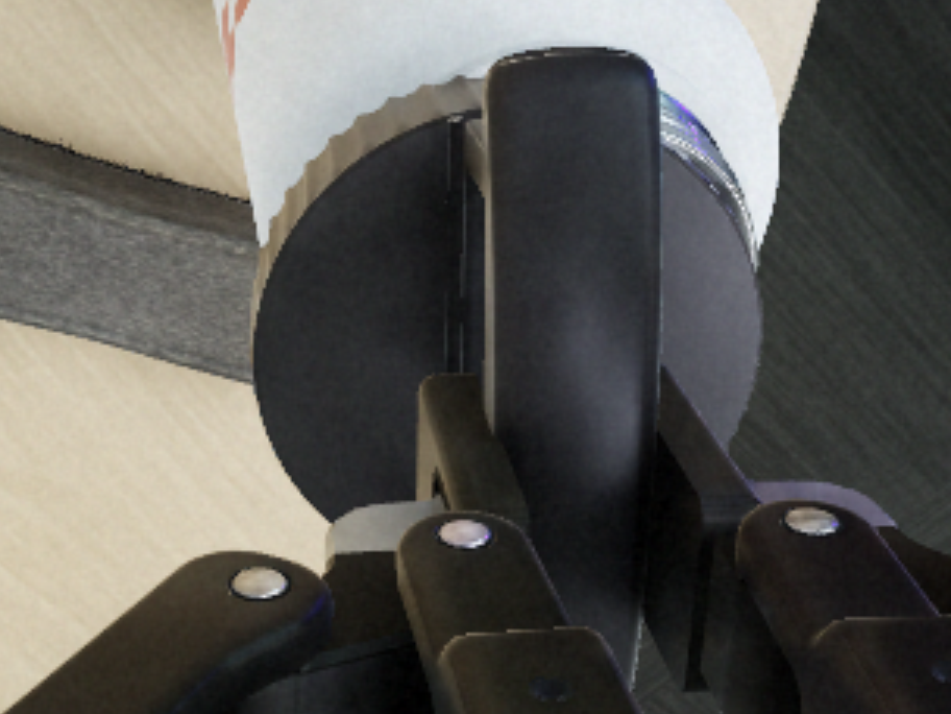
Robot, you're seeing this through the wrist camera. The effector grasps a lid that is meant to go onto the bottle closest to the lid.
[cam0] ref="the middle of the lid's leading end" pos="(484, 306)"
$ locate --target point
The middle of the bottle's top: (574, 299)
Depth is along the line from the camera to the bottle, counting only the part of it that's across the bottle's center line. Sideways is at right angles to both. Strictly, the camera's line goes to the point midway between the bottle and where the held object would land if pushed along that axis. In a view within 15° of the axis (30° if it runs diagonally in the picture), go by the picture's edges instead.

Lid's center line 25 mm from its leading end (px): (512, 372)
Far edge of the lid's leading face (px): (576, 487)
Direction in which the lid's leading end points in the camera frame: [-0.01, -0.42, 0.91]
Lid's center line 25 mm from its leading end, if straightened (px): (524, 398)
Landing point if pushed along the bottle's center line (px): (474, 283)
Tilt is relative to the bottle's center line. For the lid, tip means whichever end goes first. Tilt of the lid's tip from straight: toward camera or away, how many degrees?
Away, 10.3°
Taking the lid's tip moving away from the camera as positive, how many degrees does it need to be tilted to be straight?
-10.3°
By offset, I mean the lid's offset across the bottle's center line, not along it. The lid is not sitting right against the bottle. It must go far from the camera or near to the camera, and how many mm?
Far from the camera, by 11 mm.
